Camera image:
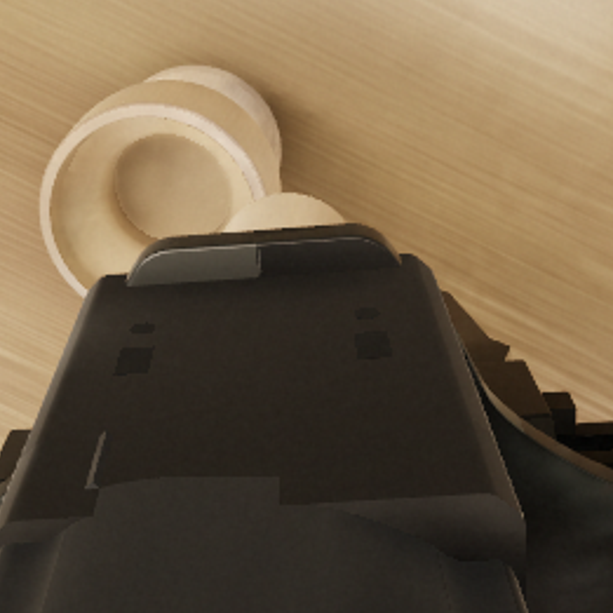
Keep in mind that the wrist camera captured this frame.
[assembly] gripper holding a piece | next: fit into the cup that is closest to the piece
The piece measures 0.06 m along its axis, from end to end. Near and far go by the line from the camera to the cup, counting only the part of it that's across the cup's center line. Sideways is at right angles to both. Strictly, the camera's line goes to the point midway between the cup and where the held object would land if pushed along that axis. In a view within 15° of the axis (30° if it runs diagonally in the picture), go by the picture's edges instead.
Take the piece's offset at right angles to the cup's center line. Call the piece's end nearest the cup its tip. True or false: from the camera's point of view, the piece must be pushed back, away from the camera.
True
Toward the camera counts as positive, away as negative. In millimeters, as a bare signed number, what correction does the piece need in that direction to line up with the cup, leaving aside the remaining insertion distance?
-13.2
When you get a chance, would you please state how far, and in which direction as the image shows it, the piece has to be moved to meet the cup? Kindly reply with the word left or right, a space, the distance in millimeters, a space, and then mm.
left 26.5 mm
